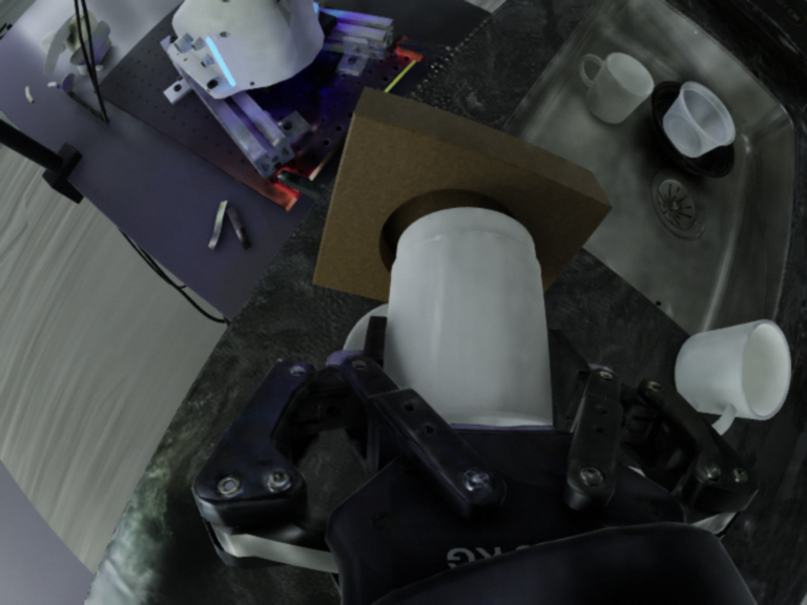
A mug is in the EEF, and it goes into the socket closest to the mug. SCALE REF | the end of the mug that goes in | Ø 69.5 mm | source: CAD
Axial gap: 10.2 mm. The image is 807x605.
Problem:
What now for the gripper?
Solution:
Swing the mug's rear end 3 degrees right and 12 degrees closer to the camera, pivoting on its leading end. Shift the mug 0.73 cm left and 0.74 cm farther from the camera. Then push it straight in.
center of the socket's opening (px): (451, 249)
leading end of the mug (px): (465, 251)
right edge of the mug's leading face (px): (533, 250)
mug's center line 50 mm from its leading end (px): (466, 347)
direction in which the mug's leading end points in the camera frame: [0.07, -0.88, 0.47]
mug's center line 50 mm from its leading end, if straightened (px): (472, 334)
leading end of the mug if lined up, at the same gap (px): (451, 263)
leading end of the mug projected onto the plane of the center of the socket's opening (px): (464, 237)
